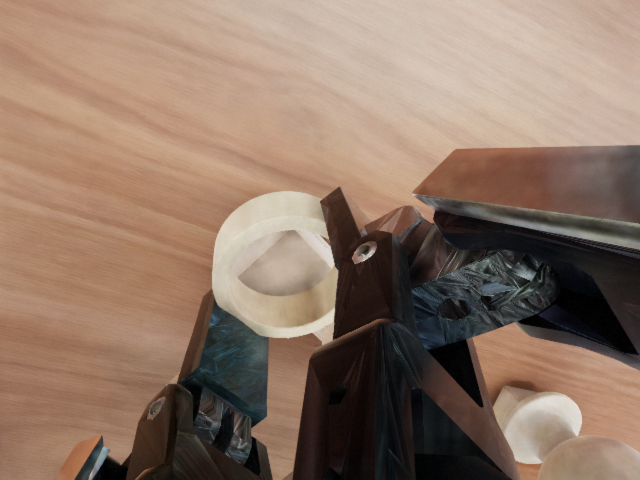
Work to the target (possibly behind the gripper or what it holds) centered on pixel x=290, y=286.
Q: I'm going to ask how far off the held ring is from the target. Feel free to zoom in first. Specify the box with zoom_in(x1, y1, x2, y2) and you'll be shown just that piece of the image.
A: zoom_in(80, 30, 400, 350)
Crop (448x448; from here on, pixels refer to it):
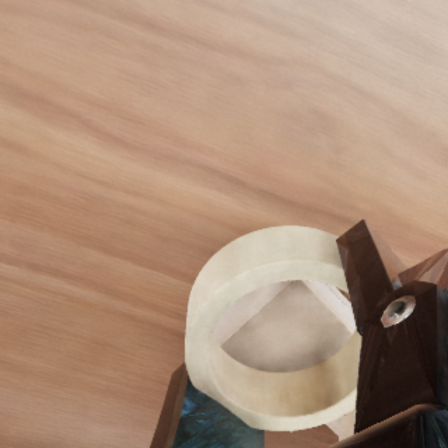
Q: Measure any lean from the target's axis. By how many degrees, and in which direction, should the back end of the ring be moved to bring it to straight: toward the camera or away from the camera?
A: 14°, toward the camera
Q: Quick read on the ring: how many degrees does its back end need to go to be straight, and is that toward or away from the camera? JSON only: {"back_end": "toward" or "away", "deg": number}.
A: {"back_end": "toward", "deg": 14}
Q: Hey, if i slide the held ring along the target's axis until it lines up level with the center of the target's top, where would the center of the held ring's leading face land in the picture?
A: [284, 300]
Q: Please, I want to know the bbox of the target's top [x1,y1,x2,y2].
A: [205, 275, 378, 434]
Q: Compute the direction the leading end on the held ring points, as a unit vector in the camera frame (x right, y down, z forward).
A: [-0.17, -0.52, 0.84]
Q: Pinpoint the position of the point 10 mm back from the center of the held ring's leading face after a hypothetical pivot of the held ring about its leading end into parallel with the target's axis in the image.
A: [289, 327]
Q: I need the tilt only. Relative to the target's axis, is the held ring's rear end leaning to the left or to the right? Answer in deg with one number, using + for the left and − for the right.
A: 0
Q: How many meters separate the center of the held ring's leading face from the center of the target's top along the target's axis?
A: 0.008 m
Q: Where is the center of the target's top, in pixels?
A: [294, 358]
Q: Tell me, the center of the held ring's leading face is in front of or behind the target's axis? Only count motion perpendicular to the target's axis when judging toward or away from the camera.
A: In front
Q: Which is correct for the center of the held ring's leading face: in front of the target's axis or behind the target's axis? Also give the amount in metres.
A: In front, 0.015 m
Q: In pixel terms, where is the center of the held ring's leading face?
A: [286, 311]
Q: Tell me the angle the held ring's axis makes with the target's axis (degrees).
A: 14 degrees
